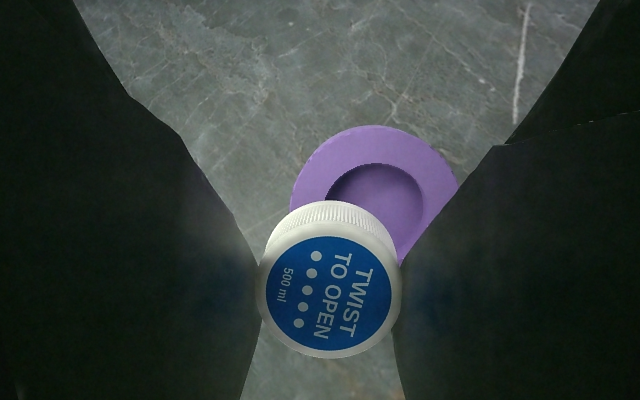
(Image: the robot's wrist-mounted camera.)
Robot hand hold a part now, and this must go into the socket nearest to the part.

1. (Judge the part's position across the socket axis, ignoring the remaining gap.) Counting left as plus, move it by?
-13.1 mm

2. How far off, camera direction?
1.0 mm too far from the camera.

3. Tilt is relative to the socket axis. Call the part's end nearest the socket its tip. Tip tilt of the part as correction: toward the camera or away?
As correction, the tip should be tilted 2° away from the camera.
